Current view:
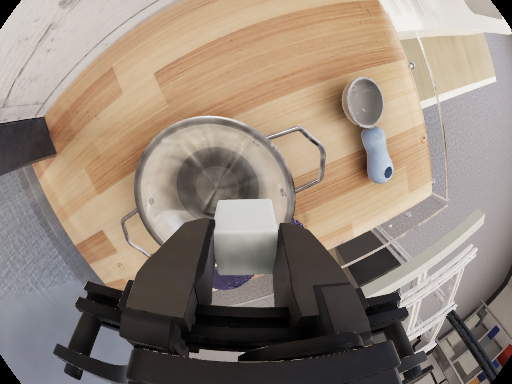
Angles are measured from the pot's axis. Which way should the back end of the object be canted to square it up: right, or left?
It should be canted left.
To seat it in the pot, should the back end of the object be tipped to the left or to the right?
left
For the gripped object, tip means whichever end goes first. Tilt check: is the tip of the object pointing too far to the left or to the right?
left
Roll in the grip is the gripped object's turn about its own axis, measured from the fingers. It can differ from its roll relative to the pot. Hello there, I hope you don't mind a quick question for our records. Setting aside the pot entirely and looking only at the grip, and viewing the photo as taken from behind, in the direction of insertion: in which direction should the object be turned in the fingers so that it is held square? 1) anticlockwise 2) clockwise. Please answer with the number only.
2
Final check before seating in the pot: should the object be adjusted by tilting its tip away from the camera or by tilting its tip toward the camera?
It should be adjusted by tilting its tip 7° away from the camera.
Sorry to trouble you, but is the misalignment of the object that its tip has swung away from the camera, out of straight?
No
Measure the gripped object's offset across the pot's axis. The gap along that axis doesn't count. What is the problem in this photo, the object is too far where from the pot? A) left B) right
B
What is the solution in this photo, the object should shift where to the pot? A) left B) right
A
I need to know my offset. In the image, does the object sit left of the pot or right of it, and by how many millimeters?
Right of it, 20.2 mm
